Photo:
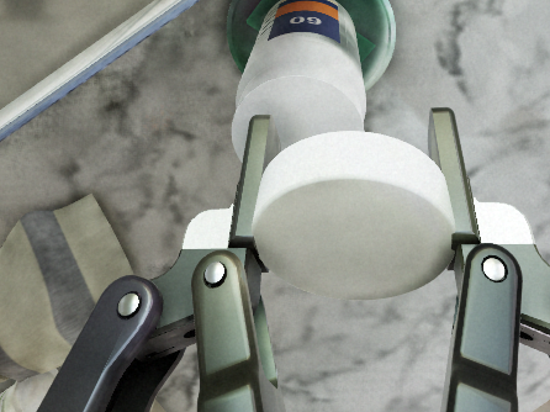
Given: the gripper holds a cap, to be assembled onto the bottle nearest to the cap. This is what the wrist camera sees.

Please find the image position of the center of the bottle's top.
(297, 135)

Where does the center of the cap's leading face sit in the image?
(353, 198)

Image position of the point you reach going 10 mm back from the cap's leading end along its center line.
(352, 233)

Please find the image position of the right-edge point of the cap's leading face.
(447, 203)

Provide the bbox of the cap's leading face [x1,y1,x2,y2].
[260, 130, 447, 254]

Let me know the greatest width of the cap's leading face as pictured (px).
188

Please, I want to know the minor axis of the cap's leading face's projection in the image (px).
123

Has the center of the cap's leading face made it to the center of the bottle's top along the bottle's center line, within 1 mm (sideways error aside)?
No

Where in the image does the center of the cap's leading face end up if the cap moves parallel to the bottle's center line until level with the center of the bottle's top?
(348, 134)

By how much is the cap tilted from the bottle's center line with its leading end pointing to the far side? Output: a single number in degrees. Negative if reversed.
-13

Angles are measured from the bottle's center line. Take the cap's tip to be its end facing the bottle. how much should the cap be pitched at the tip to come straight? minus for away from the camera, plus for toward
-13°

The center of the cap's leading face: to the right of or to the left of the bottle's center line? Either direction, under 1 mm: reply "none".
Right

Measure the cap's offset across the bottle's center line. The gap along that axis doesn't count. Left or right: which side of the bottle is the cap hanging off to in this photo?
right

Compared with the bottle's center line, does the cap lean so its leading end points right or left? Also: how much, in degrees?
3° right

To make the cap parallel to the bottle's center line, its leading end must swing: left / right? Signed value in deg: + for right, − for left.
-3

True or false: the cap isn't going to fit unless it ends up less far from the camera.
False

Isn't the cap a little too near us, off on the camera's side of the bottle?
Yes
